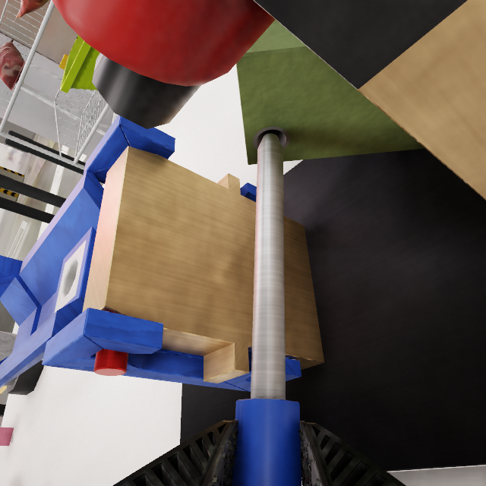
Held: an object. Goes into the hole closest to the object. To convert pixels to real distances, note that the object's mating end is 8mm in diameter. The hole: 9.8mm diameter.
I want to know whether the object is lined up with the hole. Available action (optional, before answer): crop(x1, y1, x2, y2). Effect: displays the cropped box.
crop(200, 110, 320, 230)
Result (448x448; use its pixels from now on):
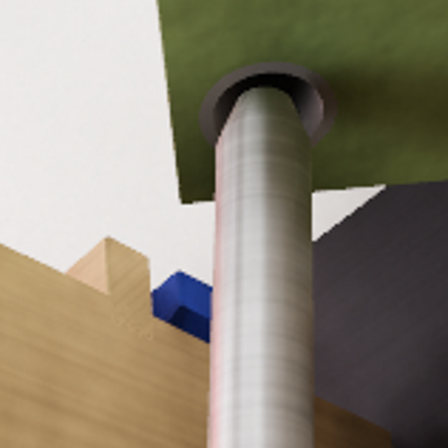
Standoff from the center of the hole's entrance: 2.7 mm
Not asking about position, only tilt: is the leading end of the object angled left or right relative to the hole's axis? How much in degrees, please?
Right, 5°
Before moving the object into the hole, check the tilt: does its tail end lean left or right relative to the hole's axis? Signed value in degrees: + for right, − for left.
-5
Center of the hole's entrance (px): (267, 114)
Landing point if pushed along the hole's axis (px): (261, 82)
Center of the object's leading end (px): (264, 104)
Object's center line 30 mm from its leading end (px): (261, 402)
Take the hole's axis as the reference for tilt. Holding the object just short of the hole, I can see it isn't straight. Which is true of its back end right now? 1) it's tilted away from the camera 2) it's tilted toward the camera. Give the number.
1
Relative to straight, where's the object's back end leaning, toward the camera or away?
It's leaning away from the camera.
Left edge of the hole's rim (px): (212, 122)
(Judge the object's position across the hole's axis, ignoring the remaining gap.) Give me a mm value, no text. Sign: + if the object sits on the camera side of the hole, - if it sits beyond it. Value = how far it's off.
3.9
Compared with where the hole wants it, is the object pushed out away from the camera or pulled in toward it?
Pulled in
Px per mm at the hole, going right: 11.3
